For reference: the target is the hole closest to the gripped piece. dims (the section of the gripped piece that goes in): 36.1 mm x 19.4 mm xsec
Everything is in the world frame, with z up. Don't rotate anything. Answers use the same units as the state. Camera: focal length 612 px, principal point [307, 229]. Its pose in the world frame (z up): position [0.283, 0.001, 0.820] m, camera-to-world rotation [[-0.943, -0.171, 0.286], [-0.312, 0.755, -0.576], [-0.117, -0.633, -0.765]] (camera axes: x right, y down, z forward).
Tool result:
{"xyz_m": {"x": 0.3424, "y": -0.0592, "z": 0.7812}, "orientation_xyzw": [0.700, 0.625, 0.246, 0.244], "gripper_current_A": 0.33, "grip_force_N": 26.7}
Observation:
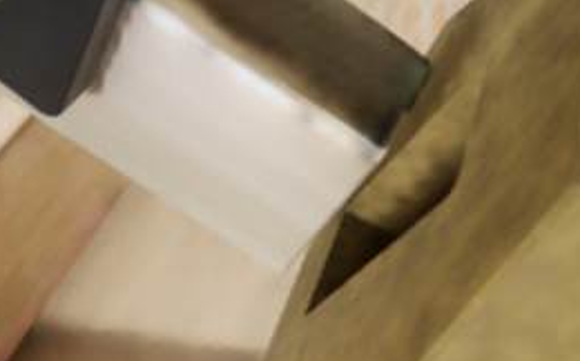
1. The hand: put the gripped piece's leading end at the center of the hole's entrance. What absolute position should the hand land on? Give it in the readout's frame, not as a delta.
{"x": 0.3367, "y": -0.0549, "z": 0.7821}

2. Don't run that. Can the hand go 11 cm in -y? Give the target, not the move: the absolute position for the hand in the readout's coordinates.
{"x": 0.3424, "y": -0.1692, "z": 0.7812}
